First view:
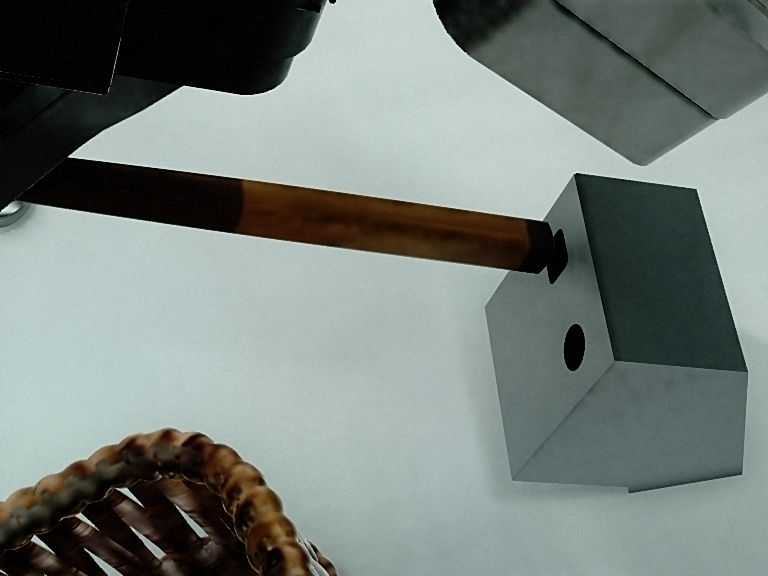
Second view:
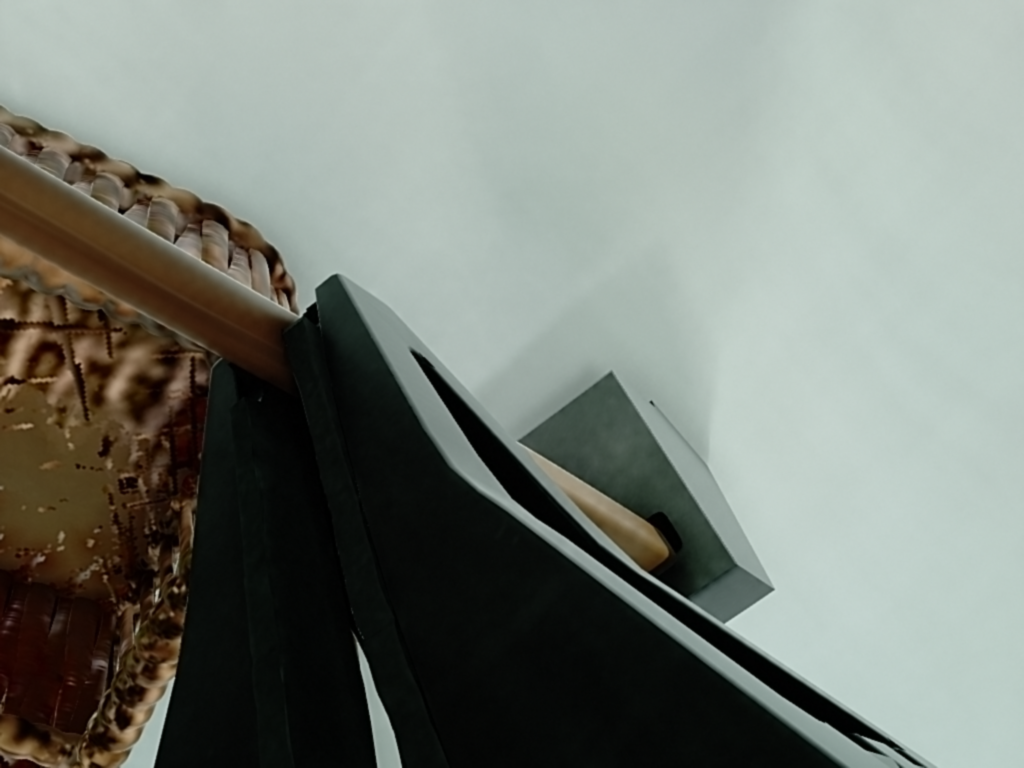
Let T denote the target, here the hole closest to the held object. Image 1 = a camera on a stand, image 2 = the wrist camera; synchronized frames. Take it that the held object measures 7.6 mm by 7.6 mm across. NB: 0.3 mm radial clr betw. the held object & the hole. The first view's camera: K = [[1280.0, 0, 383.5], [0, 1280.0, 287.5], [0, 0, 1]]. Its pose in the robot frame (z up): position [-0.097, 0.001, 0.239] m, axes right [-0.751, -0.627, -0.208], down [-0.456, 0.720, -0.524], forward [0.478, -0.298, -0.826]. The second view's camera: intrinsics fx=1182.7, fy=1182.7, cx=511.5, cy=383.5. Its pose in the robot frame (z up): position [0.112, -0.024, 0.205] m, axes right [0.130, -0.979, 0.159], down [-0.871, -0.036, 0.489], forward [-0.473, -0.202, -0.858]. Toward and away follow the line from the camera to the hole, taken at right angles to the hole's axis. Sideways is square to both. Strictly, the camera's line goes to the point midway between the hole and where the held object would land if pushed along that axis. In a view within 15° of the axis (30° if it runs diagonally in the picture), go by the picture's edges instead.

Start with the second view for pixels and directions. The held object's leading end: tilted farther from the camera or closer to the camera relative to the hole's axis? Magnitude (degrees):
1.3° farther

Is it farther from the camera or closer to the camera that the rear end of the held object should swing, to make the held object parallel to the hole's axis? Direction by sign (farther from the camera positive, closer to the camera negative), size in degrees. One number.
+1.3

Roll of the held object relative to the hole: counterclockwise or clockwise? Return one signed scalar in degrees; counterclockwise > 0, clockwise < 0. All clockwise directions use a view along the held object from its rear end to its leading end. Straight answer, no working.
+2.1

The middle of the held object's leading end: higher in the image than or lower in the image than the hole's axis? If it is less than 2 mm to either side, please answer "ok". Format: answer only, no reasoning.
lower

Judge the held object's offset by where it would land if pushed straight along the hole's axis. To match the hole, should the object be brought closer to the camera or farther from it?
Farther

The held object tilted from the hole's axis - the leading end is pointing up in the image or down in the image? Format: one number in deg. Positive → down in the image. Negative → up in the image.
-0.1
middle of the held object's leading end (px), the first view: (547,248)
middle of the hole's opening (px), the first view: (556,256)
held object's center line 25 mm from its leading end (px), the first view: (415,230)
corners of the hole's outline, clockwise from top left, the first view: (561,224), (569,262), (550,287), (543,250)
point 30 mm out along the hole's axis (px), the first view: (399,238)
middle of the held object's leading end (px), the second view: (652,556)
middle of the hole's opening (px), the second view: (654,540)
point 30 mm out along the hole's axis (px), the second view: (587,500)
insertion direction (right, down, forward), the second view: [0.45, 0.32, 0.84]
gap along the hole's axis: 3.5 mm
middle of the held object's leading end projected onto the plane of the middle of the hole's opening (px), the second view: (659,559)
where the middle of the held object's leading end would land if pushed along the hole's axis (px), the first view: (564,250)

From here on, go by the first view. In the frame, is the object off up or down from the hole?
up

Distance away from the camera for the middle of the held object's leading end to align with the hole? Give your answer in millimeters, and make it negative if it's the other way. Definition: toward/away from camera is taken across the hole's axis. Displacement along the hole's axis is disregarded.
+3.4
